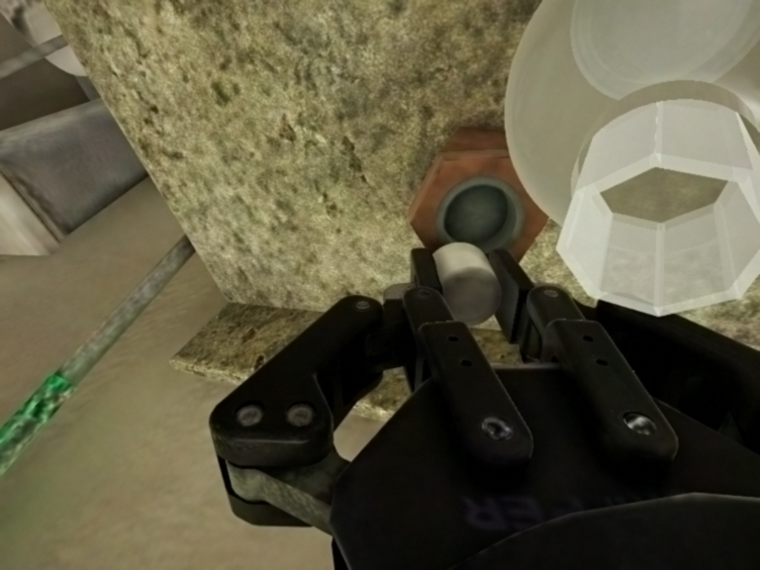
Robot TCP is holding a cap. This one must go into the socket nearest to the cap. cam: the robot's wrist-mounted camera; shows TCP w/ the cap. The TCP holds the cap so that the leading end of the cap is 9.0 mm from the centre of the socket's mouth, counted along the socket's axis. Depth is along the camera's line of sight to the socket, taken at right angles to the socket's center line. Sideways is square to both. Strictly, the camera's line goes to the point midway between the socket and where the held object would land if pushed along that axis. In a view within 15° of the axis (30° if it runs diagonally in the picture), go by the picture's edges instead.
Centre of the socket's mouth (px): (479, 220)
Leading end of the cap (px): (456, 271)
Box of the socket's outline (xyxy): [443, 184, 516, 254]
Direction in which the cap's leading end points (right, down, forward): [0.01, -0.46, 0.89]
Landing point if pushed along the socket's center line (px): (454, 264)

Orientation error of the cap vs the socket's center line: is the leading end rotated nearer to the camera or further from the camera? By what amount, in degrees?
Nearer, 4 degrees

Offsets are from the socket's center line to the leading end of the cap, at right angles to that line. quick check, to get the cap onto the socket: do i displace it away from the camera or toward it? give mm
toward the camera, 12.4 mm
